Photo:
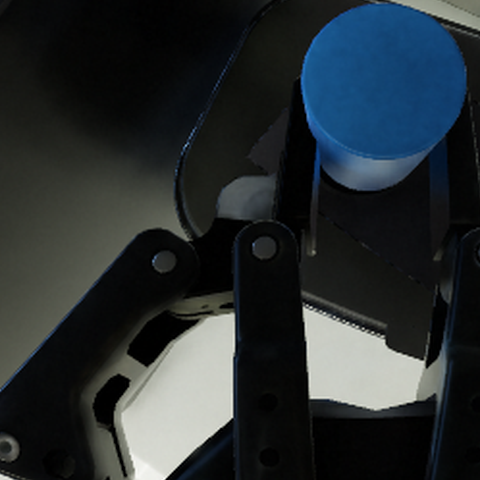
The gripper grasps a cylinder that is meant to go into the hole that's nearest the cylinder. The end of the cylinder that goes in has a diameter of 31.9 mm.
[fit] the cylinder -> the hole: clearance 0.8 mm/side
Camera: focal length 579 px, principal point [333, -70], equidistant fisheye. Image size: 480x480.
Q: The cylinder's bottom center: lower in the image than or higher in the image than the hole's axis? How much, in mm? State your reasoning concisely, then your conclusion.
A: Bottom at [369, 137], hole at [362, 140]
Gap along the axis ≈ 6.4 mm
Pushed straight in, it lands at [369, 141]
Its miss has a component of 1.9 px down in the image
Scale that way ≈ 3.27 px/mm
Offset = 1.9 / 3.27 = 0.6 mm
So: 0.6 mm lower
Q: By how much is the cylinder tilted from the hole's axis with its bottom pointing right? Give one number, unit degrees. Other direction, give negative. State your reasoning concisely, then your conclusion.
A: Bottom at [369, 137]
50 mm back along its center line: [381, 94]
If it were straight, that would be at [358, 89]
The difference has a component of 22.2 px right
At about 4.94 px/mm, that's 22.2 / 4.94 = 4.5 mm
Its tail end leans asin(4.5 / 50) = 5° that way, so its bottom points left
So: -5
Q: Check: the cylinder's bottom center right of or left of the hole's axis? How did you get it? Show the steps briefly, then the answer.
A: Bottom at [369, 137], hole at [362, 140]
Gap along the axis ≈ 6.4 mm
Pushed straight in, it lands at [369, 141]
Its miss has a component of 7.9 px right
Scale that way ≈ 3.4 px/mm
Offset = 7.9 / 3.4 = 2.3 mm
So: Right
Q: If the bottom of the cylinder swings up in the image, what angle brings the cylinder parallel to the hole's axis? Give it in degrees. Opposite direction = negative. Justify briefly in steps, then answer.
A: Bottom at [369, 137]
50 mm back along its center line: [381, 94]
If it were straight, that would be at [358, 89]
The difference has a component of 5.3 px down in the image
At about 4.69 px/mm, that's 5.3 / 4.69 = 1.1 mm
Its tail end leans asin(1.1 / 50) = 1° that way, so its bottom points up in the image
So: -1
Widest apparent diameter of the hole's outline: 113 px
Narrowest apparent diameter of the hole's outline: 106 px
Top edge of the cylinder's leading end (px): [367, 84]
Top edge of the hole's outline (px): [361, 86]
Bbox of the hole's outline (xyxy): [306, 87, 417, 194]
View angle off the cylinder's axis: 10°
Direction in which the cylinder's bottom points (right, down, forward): [0.01, 0.51, 0.86]
